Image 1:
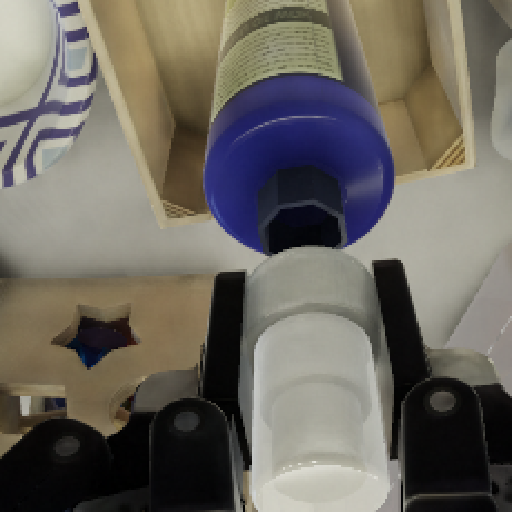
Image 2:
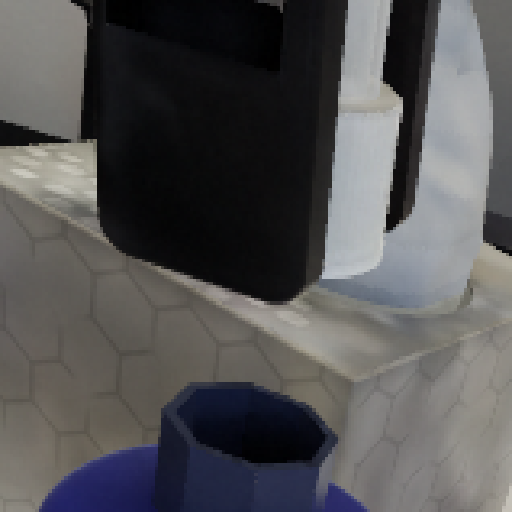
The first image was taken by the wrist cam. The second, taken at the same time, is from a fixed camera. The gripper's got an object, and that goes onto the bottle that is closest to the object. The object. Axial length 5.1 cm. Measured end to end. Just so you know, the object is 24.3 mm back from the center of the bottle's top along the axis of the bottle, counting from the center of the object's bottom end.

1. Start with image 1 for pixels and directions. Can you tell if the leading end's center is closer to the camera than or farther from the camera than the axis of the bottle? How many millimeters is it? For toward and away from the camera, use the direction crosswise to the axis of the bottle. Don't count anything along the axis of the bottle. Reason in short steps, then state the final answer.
Image 1: leading end at (309, 297), bottle at (303, 235)
Image 2: leading end at (262, 229), bottle at (253, 424)
Let g be the gap along the axis, d the offset away from image 1's camera, and s the offset to the right in image 1
s ≈ 0.4 mm
In image 1 it looks 13.4 mm out along the axis: 0.64 g + 0.77 d = 13.4
In image 2 it looks 22.0 mm out along the axis: 0.87 g - 0.18 d + 0.45 s = 22.0
Solving: g = 24.5 mm, d = -2.9 mm
Final answer: closer, 2.9 mm
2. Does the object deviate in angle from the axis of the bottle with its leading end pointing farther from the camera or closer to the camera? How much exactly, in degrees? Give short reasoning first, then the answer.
Leading end at (309, 297)
50 mm back along its center line: (320, 493)
If it were straight, that would be at (324, 504)
The difference has a component of 10.5 px closer to the camera
At about 2.84 px/mm, that's 10.5 / 2.84 = 3.7 mm
Its rear end leans asin(3.7 / 50) = 4° that way, so its leading end points farther from the camera
Final answer: farther, 4°
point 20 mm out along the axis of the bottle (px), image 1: (307, 293)
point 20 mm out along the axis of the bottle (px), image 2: (278, 276)
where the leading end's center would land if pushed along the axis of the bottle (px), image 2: (234, 413)
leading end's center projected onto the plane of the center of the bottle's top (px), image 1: (304, 225)
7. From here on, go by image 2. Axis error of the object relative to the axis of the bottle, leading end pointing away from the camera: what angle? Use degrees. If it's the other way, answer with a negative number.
-1
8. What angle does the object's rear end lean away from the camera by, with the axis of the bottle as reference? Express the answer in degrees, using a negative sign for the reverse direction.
+1
